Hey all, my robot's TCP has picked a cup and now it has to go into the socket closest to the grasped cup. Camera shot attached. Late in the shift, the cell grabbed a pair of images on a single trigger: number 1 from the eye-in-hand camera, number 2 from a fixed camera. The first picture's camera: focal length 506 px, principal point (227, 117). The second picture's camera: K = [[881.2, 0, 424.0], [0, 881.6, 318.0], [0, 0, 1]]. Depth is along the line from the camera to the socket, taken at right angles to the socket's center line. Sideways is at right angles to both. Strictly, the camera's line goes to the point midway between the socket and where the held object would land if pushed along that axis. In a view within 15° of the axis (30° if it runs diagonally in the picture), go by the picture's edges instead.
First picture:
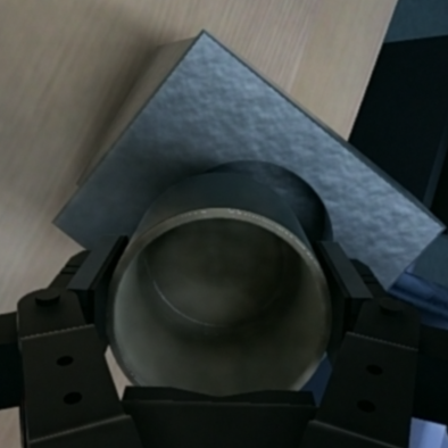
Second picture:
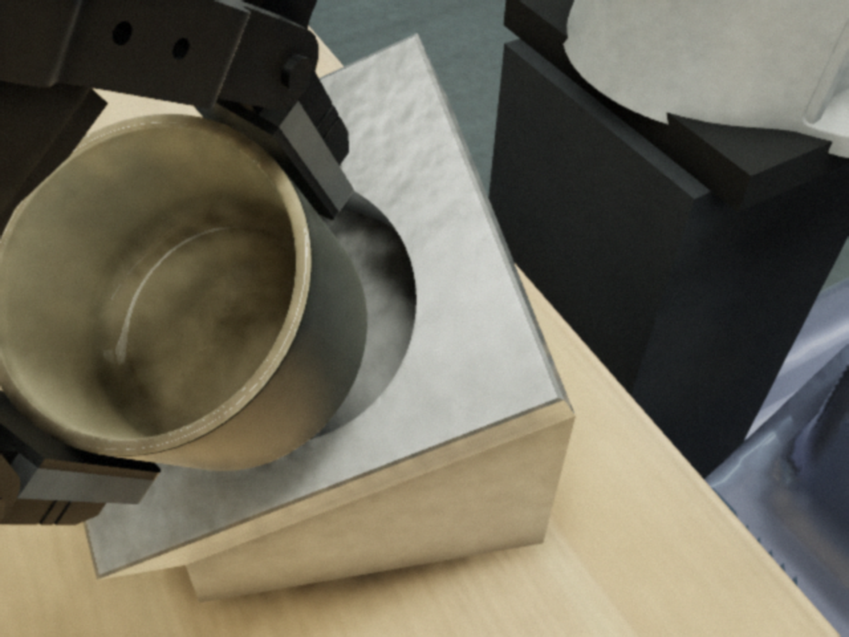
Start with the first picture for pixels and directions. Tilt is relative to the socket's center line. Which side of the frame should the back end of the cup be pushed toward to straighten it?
Left
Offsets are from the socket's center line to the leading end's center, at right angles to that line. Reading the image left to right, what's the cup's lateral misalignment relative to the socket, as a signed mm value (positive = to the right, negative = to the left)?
-9.1 mm
